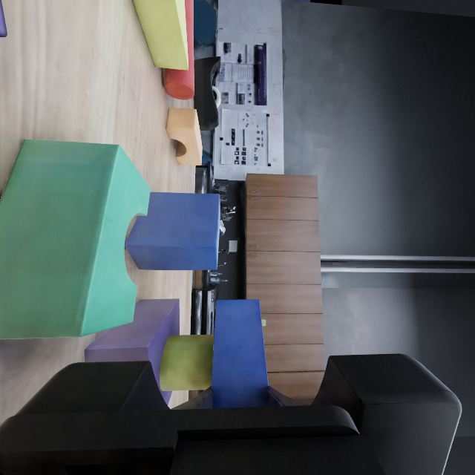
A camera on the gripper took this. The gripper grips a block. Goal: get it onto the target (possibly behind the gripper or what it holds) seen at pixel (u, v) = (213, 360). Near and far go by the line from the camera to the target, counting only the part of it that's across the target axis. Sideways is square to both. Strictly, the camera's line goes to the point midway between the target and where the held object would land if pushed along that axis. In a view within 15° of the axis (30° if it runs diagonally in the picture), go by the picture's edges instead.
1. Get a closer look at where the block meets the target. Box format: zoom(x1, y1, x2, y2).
zoom(150, 280, 330, 460)
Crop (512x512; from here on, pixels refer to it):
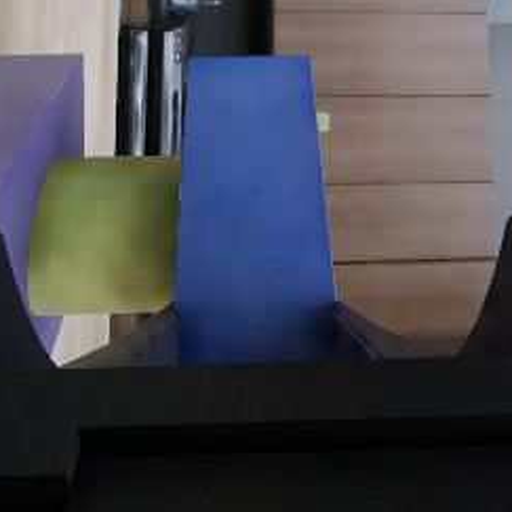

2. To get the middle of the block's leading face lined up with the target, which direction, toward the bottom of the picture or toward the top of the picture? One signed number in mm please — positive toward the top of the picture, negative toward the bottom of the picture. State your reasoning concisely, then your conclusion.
Leading end at (191, 233), target at (181, 228)
Gap along the axis ≈ 2.8 mm
Pushed straight on, it lands at (181, 234)
Its miss has a component of 6.0 px toward the bottom of the picture
Scale that way ≈ 4.02 px/mm
Offset = 6.0 / 4.02 = 1.5 mm
So: 1.5

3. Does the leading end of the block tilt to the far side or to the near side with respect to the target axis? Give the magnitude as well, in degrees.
3° to the far side
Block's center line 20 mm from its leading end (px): (258, 232)
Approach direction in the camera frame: [-1.00, -0.01, -0.06]
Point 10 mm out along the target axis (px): (215, 227)
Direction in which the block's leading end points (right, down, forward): [-1.00, 0.02, -0.01]
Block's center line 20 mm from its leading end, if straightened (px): (258, 232)
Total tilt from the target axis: 3°
